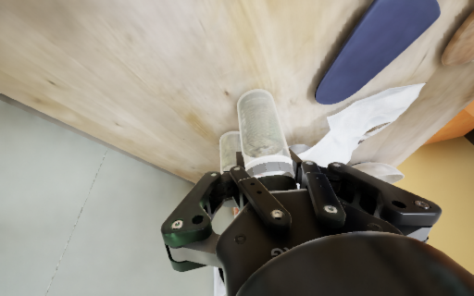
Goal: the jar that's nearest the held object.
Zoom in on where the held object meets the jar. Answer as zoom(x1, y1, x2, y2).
zoom(210, 140, 320, 250)
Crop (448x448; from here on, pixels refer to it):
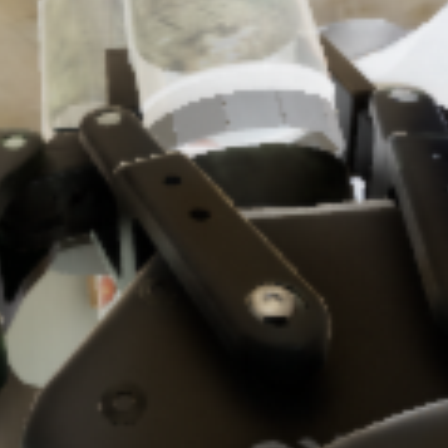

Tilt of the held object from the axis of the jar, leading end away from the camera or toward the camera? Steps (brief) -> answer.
If it were straight, the held object would be seen about 73° from end-on
It's seen about 69° from end-on
Its rear end leans 73 - 69 = 4° toward the camera, so its leading end points away from the camera
Answer: Away
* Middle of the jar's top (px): (243, 166)
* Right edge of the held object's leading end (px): (348, 174)
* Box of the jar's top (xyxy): [148, 125, 342, 198]
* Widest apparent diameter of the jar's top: 197 px
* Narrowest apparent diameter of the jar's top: 66 px
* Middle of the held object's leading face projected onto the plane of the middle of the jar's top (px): (235, 178)
